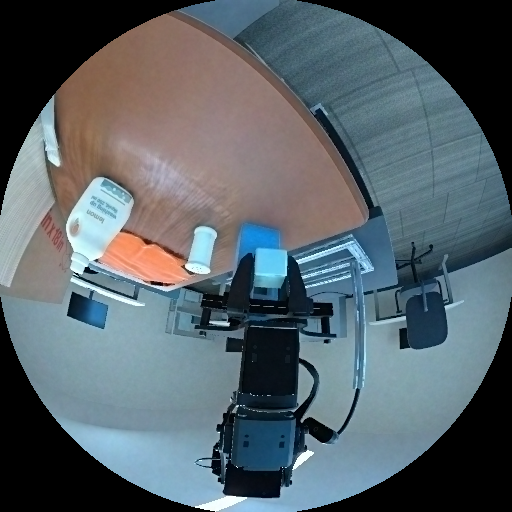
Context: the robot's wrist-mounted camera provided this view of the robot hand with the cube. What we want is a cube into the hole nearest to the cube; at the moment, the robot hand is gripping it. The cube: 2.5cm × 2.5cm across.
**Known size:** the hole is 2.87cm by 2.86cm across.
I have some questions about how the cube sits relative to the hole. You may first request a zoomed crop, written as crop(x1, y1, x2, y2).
crop(210, 230, 310, 330)
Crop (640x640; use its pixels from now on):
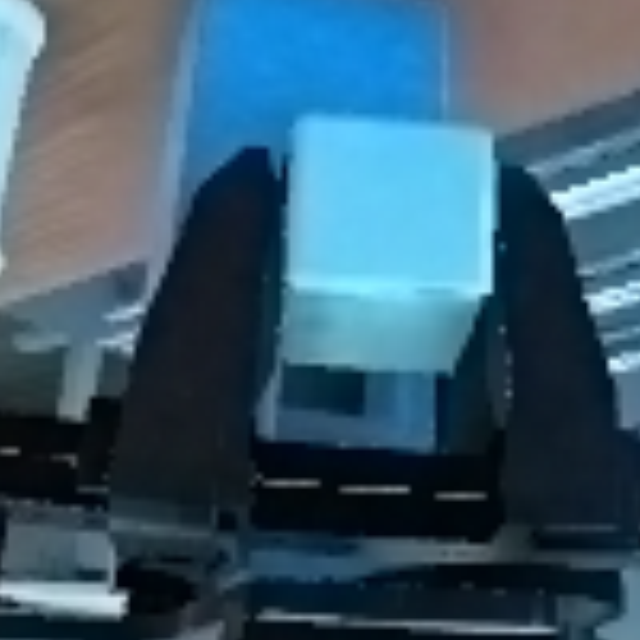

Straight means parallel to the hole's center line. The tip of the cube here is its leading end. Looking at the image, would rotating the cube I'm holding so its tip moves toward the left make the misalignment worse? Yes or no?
No

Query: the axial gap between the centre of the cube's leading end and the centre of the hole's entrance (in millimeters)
17 mm

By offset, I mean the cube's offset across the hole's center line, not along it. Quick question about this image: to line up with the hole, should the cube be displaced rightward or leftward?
It should be displaced leftward.

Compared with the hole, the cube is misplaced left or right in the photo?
Right

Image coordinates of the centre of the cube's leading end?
[374, 288]

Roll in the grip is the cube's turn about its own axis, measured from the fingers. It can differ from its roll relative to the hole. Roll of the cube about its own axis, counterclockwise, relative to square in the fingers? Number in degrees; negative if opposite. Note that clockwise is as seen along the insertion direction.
+1

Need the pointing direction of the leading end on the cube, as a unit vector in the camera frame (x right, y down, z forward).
[-0.03, 0.52, 0.86]

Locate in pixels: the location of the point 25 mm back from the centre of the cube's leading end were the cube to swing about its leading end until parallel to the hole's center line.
[442, 223]

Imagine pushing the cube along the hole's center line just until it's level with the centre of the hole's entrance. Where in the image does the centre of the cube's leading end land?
[339, 322]

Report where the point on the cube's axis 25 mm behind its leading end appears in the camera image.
[393, 198]

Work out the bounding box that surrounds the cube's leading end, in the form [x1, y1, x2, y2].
[277, 203, 463, 378]

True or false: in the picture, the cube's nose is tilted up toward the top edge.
False

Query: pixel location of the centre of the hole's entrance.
[308, 316]

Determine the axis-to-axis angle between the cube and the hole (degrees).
15°
